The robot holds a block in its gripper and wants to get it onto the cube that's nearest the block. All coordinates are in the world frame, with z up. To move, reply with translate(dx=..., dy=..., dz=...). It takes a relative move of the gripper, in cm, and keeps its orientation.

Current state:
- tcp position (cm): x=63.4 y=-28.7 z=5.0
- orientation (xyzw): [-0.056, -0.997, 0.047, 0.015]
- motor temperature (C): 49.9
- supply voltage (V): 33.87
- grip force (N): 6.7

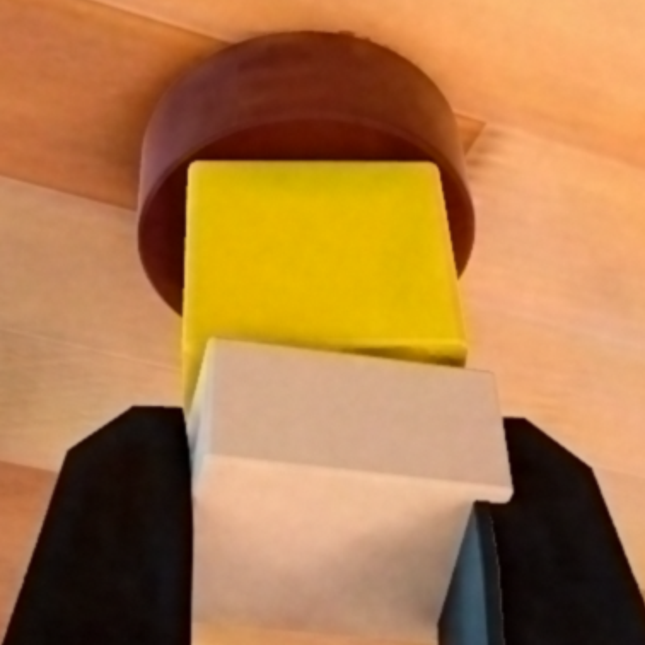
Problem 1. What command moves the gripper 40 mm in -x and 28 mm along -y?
translate(dx=-4.0, dy=-2.8, dz=0.0)
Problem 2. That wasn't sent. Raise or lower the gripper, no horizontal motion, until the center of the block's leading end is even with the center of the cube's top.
translate(dx=0.0, dy=0.0, dz=-0.2)
